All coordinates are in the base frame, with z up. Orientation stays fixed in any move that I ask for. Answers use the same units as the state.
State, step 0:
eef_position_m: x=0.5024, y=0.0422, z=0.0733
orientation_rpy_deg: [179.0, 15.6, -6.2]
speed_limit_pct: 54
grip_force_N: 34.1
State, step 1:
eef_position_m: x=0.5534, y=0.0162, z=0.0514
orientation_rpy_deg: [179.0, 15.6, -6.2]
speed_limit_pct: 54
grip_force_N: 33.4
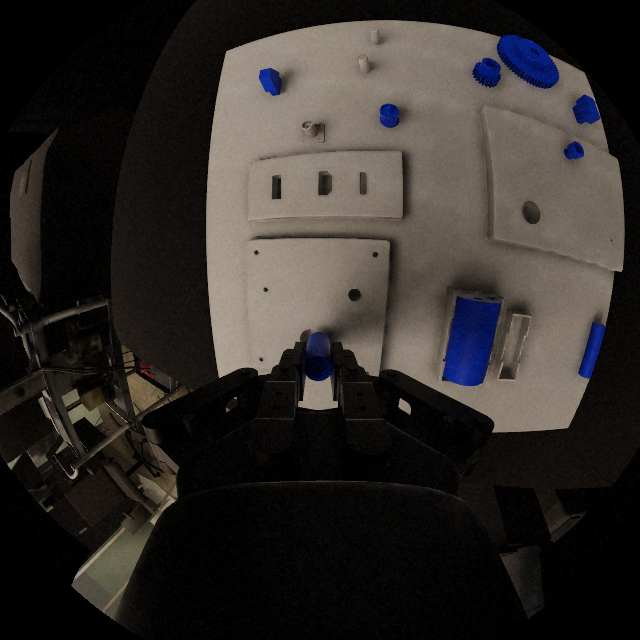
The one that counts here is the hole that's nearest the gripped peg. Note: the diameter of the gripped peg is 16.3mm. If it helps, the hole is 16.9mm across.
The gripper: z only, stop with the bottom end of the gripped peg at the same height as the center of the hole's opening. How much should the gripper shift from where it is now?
x=0.0000, y=0.0000, z=-0.0029

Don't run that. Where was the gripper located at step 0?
x=0.5024, y=0.0422, z=0.0733

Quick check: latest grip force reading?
33.4 N
